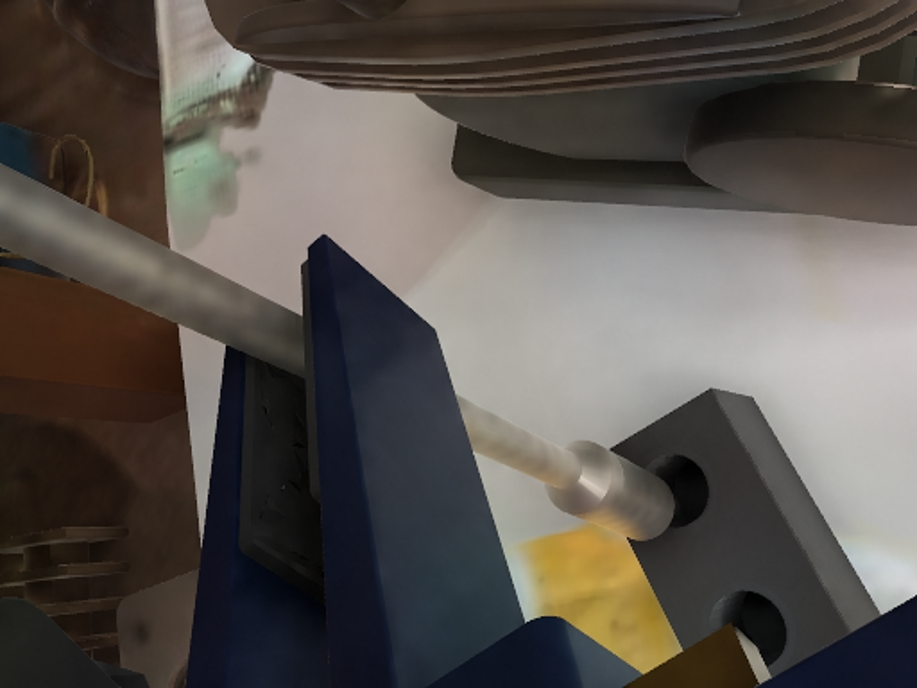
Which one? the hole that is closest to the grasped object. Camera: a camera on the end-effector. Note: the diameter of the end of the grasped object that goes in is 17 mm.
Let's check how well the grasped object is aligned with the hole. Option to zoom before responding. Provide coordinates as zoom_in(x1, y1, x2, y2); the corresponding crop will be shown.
zoom_in(520, 370, 780, 630)
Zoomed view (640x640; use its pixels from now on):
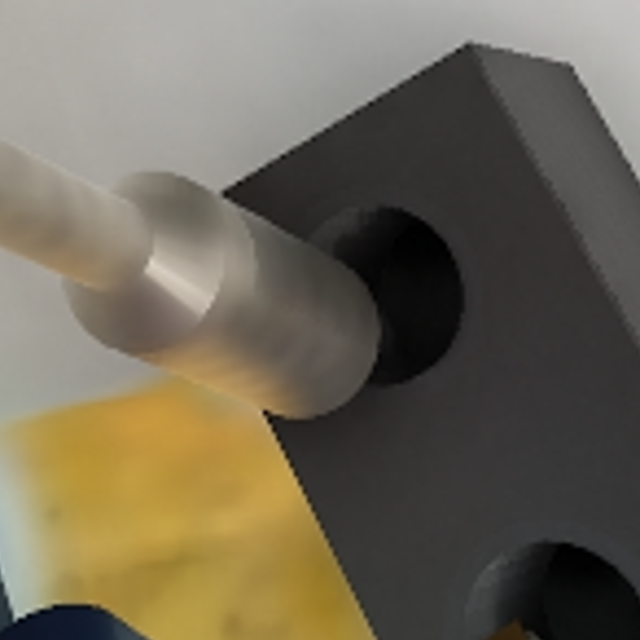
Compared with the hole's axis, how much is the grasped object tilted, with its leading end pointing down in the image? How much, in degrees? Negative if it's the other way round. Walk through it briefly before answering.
Leading end at (303, 335)
50 mm back along its center line: (65, 229)
If it were straight, that would be at (76, 354)
The difference has a component of 126.1 px up in the image
At about 12.03 px/mm, that's 126.1 / 12.03 = 10.5 mm
Its back end leans asin(10.5 / 50) = 12° that way, so its leading end points down in the image
=> 12
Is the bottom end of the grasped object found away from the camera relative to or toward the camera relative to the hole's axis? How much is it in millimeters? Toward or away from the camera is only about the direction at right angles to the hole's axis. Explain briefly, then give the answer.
Leading end at (303, 335), hole at (375, 295)
Gap along the axis ≈ 4.0 mm
Pushed straight in, it lands at (318, 334)
Its miss has a component of 61.1 px away from the camera
Scale that way ≈ 9.26 px/mm
Offset = 61.1 / 9.26 = 6.6 mm
=> 6.6 mm away
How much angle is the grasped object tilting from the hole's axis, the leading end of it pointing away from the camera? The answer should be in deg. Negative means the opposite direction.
-1
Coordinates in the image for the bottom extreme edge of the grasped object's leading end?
(304, 419)
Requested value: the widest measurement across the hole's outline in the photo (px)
183
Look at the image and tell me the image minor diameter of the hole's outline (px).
171
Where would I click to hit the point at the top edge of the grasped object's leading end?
(302, 253)
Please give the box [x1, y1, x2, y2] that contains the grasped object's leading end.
[227, 254, 381, 419]
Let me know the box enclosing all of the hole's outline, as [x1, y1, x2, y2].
[291, 205, 463, 386]
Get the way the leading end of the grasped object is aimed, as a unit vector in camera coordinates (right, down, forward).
[0.56, 0.31, 0.77]
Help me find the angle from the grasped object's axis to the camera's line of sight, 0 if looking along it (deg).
26
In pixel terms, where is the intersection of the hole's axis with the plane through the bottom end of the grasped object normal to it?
(361, 296)
